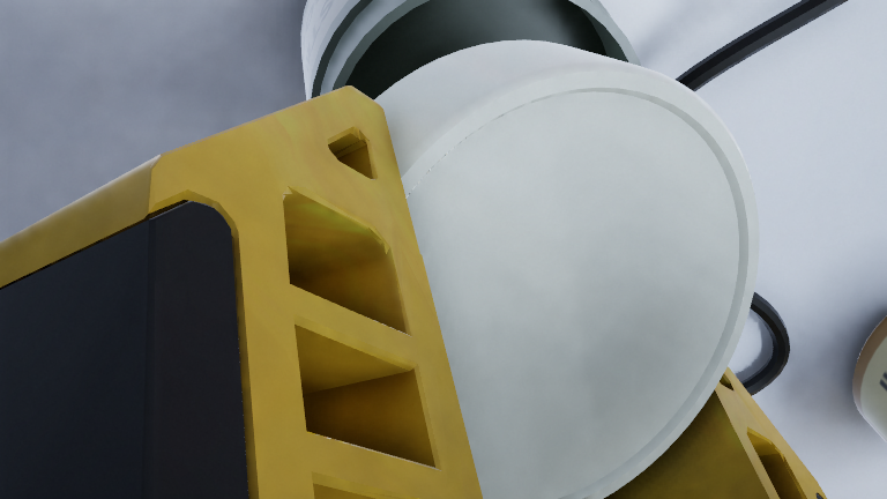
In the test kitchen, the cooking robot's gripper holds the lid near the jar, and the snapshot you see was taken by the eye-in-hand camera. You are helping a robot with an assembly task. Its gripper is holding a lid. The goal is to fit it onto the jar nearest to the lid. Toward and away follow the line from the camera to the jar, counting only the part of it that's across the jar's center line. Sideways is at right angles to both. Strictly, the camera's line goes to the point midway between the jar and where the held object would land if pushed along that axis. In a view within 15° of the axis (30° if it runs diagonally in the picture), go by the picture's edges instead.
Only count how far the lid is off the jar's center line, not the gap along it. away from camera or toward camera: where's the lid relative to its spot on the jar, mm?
away from camera, 2.5 mm
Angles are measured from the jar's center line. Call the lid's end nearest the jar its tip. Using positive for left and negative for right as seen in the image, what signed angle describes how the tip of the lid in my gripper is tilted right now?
17°
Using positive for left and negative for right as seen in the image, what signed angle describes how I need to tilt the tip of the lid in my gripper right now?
-17°
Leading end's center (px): [499, 268]
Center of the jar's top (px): [490, 145]
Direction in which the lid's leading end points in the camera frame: [-0.43, -0.34, 0.83]
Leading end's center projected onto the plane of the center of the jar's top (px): [458, 179]
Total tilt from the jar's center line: 17°
